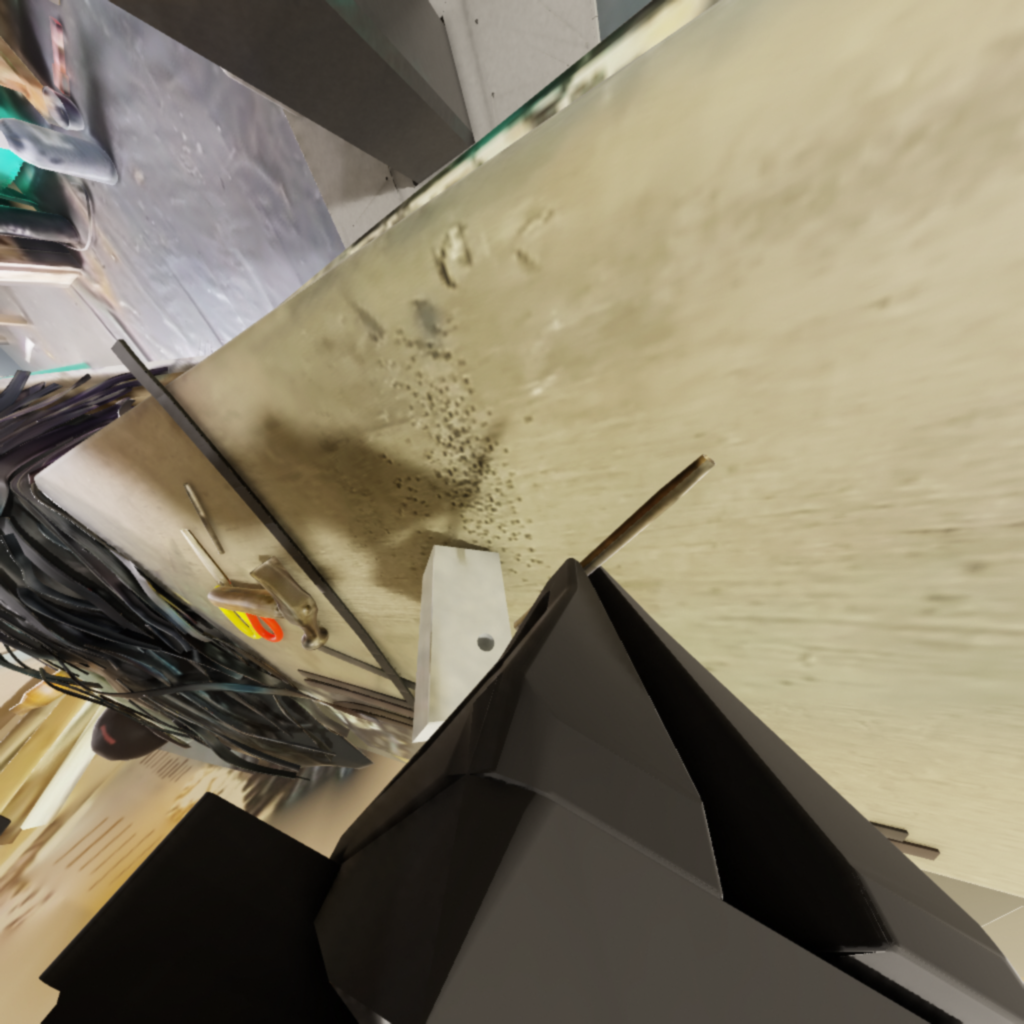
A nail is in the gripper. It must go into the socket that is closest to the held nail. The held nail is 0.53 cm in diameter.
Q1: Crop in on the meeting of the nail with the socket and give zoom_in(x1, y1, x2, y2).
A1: zoom_in(450, 600, 550, 700)
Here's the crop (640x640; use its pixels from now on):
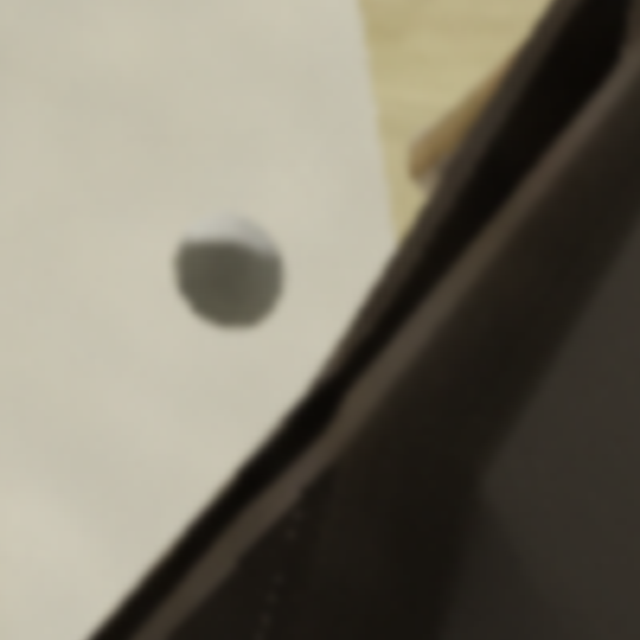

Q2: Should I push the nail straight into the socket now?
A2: No. Tilt the nail's rear end 2.6° left and 3.2° toward the top of the picture, pivoting on its leading end. Shift the nail 4 mm left and 6 mm toward the top of the picture. Then slide it straight in.
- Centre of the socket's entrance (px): (229, 269)
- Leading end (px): (436, 171)
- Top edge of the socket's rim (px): (233, 213)
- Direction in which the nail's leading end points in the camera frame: [-0.42, 0.63, 0.65]
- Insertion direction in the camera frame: [-0.38, 0.69, 0.62]
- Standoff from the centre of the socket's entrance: 32 mm
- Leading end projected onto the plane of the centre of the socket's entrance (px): (275, 353)
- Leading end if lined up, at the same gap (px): (379, 79)
